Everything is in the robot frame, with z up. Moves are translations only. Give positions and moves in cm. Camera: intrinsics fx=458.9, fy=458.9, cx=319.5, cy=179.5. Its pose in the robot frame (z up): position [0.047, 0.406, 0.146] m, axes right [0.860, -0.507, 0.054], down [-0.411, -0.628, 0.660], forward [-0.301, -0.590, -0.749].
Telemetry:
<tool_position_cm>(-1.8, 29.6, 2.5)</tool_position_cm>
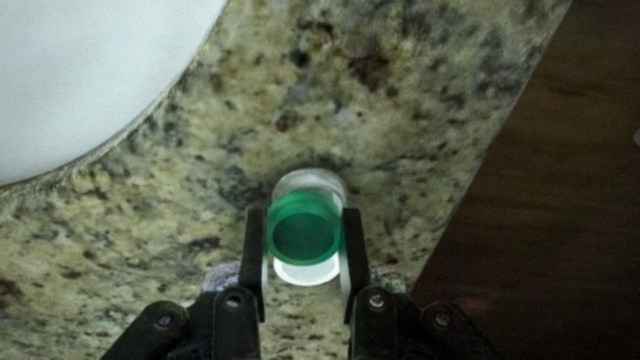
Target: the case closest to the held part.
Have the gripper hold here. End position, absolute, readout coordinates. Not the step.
(-1.8, 29.6, 2.5)
